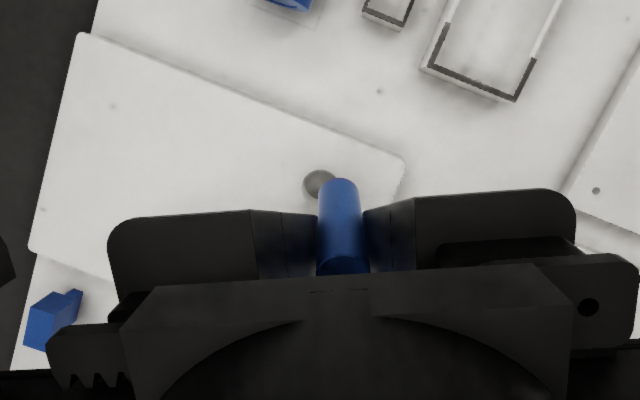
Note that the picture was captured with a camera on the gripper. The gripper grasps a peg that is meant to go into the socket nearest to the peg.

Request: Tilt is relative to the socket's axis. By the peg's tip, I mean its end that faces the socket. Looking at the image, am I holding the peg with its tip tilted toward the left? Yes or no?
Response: Yes
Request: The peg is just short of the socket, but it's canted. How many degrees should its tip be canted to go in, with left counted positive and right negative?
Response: -2°
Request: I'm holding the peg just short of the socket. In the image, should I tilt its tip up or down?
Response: Down
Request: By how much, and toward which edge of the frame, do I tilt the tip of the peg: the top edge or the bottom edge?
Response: 15° toward the bottom edge
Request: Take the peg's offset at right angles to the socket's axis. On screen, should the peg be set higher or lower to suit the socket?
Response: lower
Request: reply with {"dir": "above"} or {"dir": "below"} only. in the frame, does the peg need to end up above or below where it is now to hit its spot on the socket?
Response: {"dir": "below"}
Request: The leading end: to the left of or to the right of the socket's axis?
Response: right
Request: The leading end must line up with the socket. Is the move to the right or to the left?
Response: left
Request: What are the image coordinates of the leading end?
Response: [338, 195]
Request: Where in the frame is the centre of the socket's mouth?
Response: [320, 188]
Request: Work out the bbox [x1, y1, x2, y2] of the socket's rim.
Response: [301, 169, 339, 207]
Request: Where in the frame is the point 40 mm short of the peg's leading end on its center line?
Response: [340, 255]
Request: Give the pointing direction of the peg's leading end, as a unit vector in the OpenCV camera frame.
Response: [0.02, -0.48, 0.88]
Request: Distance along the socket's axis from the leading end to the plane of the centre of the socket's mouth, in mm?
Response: Unclear from nearly end-on: about 4 to 24 mm. A side view would settle it.
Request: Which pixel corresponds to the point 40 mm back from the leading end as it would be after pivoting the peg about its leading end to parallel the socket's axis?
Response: [337, 225]
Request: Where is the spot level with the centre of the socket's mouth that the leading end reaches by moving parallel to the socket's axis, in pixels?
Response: [339, 184]
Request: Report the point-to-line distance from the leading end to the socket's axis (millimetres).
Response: 8.6 mm
